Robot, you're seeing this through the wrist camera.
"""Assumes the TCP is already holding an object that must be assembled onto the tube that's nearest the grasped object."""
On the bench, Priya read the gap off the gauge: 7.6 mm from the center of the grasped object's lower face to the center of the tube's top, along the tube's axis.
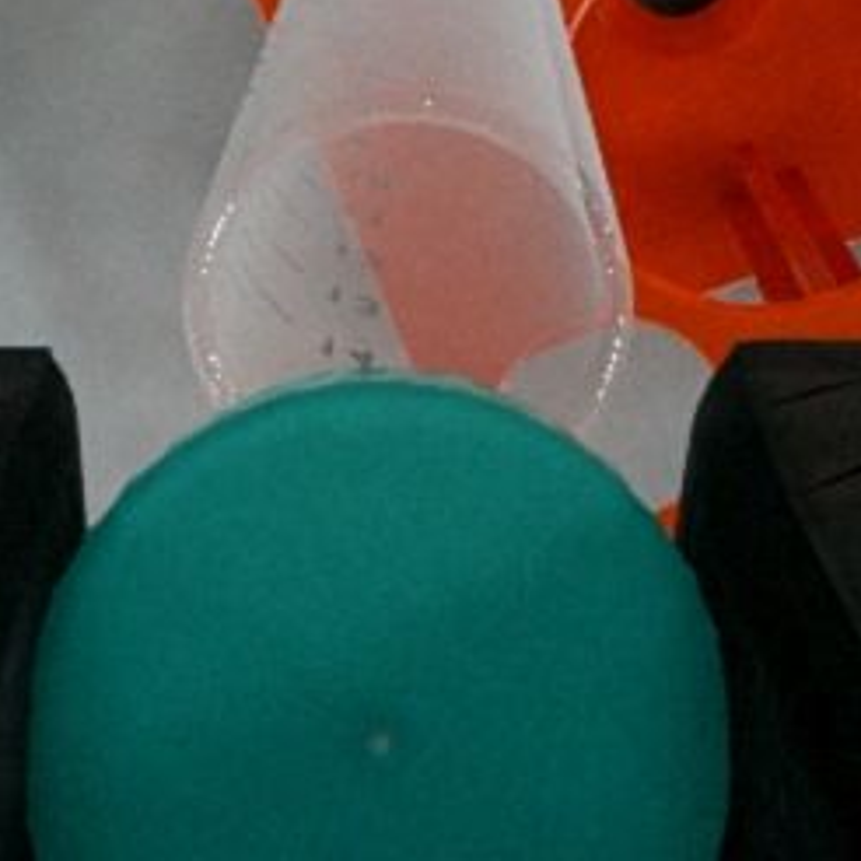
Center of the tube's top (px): x=406, y=310
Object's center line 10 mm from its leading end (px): x=377, y=742
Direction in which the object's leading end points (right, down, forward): [-0.01, 0.12, 0.99]
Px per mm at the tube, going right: 27.2
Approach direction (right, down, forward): [0.01, -0.27, 0.96]
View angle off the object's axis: 9.8°
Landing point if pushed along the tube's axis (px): x=385, y=569

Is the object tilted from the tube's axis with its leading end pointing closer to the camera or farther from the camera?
Farther

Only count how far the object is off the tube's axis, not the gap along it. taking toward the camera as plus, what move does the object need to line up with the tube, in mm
+11 mm

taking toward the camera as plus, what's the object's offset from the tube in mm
-11 mm
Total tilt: 22.6°
